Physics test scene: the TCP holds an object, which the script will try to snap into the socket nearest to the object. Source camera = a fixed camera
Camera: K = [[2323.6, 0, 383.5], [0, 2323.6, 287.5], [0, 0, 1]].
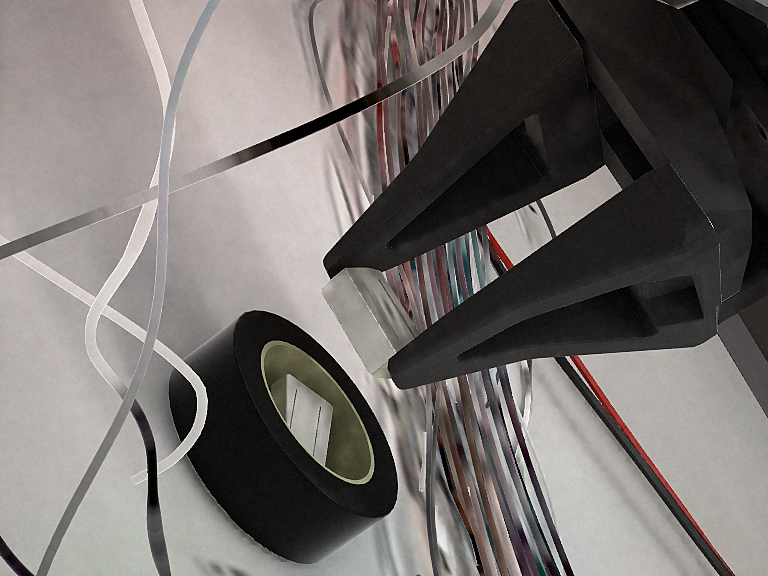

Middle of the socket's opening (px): [318, 411]
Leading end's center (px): [361, 332]
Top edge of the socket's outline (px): [271, 346]
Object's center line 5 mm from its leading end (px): [377, 319]
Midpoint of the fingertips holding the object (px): [360, 325]
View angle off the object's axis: 70.8 degrees
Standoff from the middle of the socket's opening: 17.0 mm
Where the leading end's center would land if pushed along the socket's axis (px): [307, 372]
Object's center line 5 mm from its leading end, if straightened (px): [378, 320]
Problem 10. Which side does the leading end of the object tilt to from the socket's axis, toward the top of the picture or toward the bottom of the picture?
Down
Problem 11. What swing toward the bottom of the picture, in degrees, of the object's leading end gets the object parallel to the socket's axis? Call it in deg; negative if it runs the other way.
-2.6
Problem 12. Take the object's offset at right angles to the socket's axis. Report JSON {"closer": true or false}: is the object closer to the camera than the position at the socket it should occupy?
{"closer": false}
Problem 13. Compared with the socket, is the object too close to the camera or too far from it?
Too far
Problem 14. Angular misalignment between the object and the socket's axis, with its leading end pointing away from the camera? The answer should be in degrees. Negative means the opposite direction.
-1.8
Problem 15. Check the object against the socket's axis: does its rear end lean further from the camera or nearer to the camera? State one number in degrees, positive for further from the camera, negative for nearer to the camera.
1.8
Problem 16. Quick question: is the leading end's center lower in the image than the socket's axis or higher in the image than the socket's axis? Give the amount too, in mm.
Higher, 8.9 mm
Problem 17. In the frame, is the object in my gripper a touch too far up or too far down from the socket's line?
up
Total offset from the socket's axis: 12.1 mm
